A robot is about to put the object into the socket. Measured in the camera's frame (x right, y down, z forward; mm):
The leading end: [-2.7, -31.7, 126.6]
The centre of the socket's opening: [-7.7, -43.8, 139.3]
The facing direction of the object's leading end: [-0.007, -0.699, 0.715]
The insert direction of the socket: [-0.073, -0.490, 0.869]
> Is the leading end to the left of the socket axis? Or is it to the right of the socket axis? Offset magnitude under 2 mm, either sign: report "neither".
right
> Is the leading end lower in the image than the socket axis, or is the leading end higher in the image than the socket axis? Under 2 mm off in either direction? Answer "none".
lower
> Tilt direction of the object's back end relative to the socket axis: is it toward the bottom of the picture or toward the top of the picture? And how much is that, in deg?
down, 15 deg
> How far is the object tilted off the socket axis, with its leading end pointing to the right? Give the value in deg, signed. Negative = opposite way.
4
